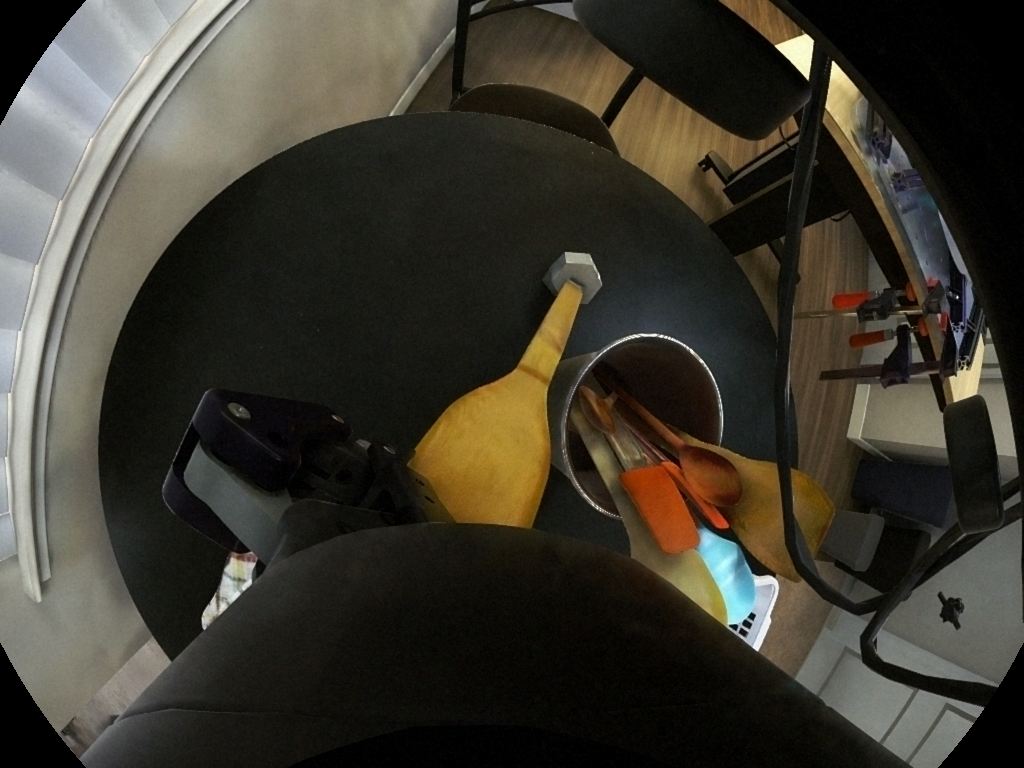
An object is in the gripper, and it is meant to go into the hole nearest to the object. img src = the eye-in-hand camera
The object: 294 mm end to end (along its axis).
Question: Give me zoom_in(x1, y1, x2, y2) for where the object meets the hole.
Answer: zoom_in(520, 240, 620, 340)
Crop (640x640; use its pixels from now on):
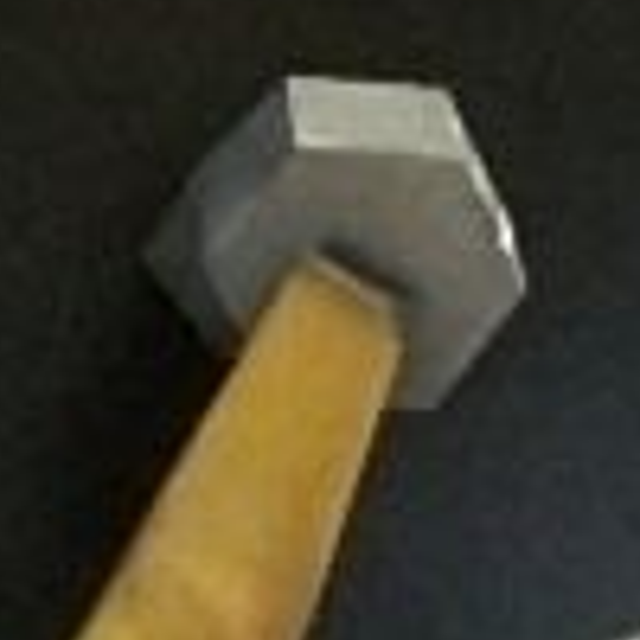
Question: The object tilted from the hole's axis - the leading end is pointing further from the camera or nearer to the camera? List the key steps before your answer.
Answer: Leading end at [347, 305]
50 mm back along its center line: [288, 425]
If it were straight, that would be at [367, 459]
The difference has a component of 39.4 px nearer to the camera
At about 6.61 px/mm, that's 39.4 / 6.61 = 6.0 mm
Its back end leans asin(6.0 / 50) = 7° that way, so its leading end points further from the camera
Answer: further
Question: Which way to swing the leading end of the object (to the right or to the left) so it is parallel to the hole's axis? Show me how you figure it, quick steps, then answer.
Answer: Leading end at [347, 305]
50 mm back along its center line: [288, 425]
If it were straight, that would be at [367, 459]
The difference has a component of 73.9 px to the left
At about 7.45 px/mm, that's 73.9 / 7.45 = 9.9 mm
Its back end leans asin(9.9 / 50) = 11° that way, so its leading end points to the right
Answer: left
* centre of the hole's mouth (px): [366, 280]
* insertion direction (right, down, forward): [0.08, -0.62, 0.78]
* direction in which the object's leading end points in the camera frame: [0.30, -0.53, 0.79]
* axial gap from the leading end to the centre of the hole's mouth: 2.7 mm
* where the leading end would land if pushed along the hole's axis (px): [346, 297]
